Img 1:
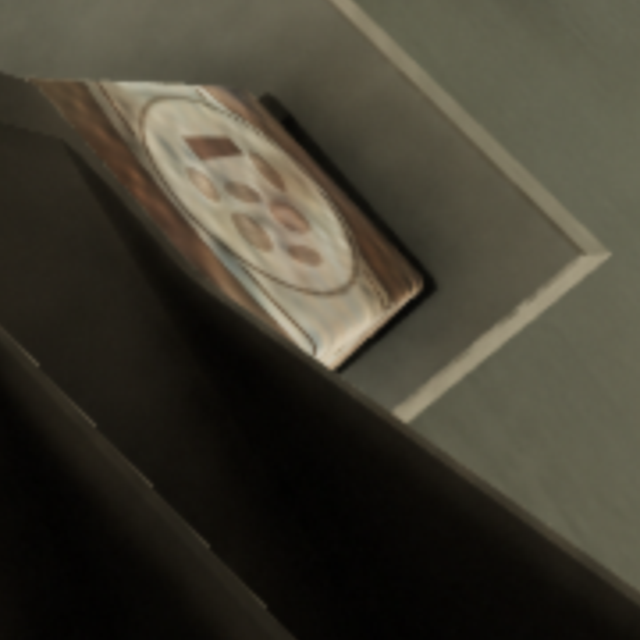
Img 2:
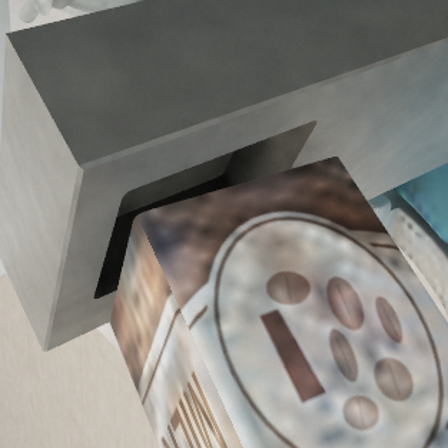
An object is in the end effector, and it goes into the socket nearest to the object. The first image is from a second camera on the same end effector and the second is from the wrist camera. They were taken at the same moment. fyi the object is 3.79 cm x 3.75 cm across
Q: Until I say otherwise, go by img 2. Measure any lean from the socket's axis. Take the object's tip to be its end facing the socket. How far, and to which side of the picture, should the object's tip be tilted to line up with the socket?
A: 4° to the left

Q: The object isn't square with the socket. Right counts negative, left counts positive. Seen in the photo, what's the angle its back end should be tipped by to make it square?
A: -4°

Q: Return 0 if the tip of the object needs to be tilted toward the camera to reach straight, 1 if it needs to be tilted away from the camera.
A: 0
